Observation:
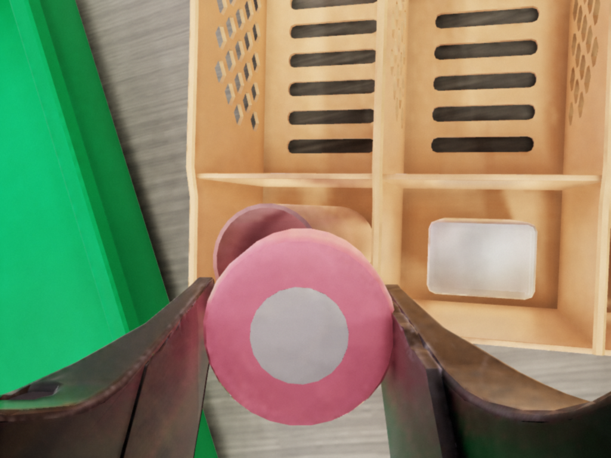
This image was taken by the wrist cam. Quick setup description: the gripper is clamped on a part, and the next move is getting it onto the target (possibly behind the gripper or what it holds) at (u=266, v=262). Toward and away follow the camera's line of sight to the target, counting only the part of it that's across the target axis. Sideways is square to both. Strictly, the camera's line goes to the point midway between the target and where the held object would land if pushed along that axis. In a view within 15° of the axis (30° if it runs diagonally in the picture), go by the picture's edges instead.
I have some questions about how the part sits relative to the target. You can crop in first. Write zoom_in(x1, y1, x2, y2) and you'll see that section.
zoom_in(130, 70, 510, 450)
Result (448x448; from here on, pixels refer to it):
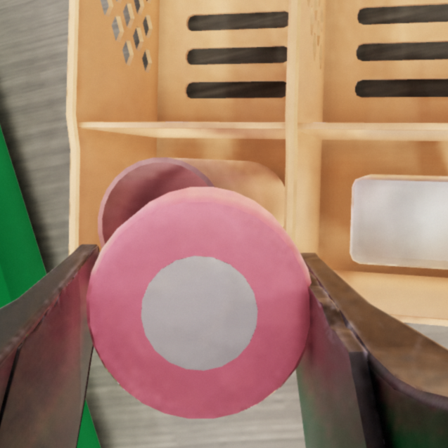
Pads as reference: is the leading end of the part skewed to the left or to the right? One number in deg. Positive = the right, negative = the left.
0
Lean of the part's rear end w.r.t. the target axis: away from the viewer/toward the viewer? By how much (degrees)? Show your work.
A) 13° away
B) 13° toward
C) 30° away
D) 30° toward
Leading end at (203, 283)
20 mm back along its center line: (200, 306)
If it were straight, that would be at (173, 301)
The difference has a component of 21.4 px toward the viewer
At about 4.78 px/mm, that's 21.4 / 4.78 = 4.5 mm
Its rear end leans asin(4.5 / 20) = 13° that way, so its leading end points away from the viewer
Answer: B
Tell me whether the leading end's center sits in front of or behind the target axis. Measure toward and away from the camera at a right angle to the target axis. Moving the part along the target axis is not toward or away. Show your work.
Leading end at (203, 283), target at (160, 226)
Gap along the axis ≈ 40.0 mm
Pushed straight on, it lands at (243, 259)
Its miss has a component of 64.8 px toward the viewer
Scale that way ≈ 3.25 px/mm
Offset = 64.8 / 3.25 = 19.9 mm
Answer: in front
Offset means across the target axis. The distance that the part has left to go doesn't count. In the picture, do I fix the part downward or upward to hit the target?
Fix it upward in the picture.
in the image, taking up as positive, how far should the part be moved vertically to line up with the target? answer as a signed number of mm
+17.7 mm
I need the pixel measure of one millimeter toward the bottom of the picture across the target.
3.4
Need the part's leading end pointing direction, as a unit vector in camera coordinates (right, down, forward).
[0.02, -0.07, 1.00]
